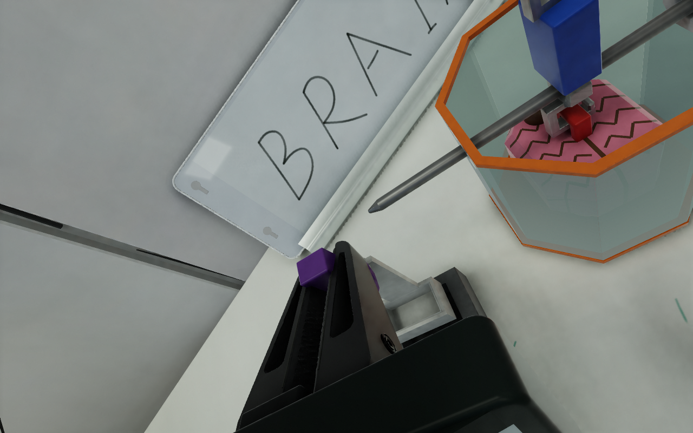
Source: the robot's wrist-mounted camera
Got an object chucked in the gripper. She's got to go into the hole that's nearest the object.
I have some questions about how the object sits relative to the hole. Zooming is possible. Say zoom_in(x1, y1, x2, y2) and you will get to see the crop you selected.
zoom_in(260, 180, 510, 430)
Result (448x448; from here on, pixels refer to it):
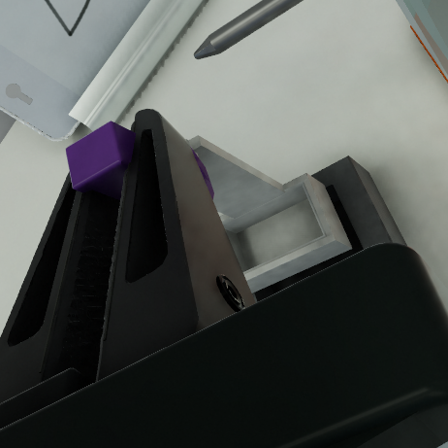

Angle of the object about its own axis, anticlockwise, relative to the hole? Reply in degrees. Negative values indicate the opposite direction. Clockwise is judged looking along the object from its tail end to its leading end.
-1

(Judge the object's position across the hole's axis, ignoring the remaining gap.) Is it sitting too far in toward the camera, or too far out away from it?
Too far out away from it

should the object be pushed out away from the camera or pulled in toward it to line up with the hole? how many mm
pulled in toward the camera, 1.9 mm

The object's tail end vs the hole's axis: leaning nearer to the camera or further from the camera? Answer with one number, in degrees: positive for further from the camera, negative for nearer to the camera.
-1

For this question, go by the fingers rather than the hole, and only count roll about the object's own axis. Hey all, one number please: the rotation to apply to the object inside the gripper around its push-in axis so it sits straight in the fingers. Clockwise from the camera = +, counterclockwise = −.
-2°

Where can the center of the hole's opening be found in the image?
(295, 243)

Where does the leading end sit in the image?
(287, 238)

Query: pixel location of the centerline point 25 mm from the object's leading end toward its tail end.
(255, 225)

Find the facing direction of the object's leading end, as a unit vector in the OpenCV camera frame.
[0.55, 0.37, 0.75]

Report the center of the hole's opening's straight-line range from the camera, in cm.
22.8 cm

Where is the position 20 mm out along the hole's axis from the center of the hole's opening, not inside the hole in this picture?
(270, 232)

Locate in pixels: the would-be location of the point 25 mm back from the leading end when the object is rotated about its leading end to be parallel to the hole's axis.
(254, 224)
